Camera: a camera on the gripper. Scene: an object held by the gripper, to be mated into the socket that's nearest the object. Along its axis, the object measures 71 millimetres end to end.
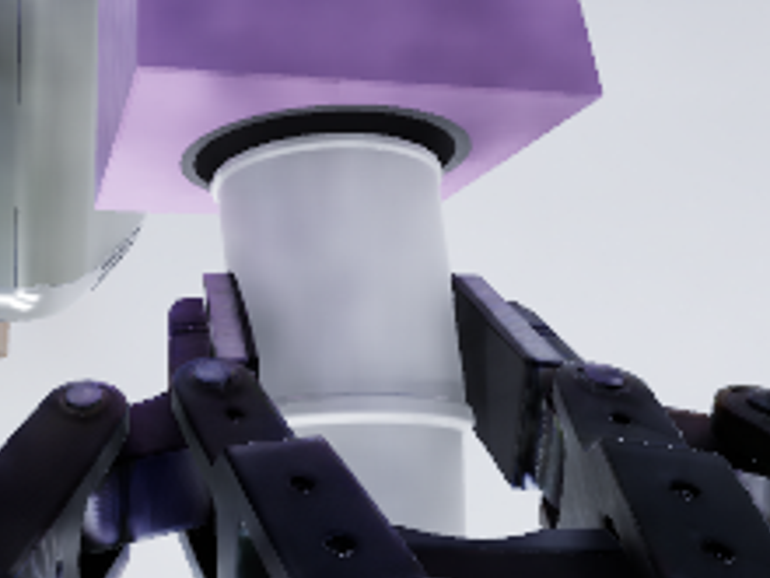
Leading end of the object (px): x=323, y=179
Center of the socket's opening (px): x=320, y=162
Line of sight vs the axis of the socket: 69°
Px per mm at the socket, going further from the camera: 1.7
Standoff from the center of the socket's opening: 2.8 mm
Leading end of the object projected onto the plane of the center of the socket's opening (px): x=322, y=167
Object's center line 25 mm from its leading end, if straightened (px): x=335, y=300
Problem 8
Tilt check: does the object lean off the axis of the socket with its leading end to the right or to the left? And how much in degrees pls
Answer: Left, 1°
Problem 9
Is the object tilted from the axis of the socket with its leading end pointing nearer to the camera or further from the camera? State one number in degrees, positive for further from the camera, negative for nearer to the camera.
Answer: +3
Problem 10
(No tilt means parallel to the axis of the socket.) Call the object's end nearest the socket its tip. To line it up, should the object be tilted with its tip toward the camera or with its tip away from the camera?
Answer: Tilt it 3° with its tip toward the camera.
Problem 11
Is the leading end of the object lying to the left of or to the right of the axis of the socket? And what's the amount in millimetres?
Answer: Right, 0.2 mm
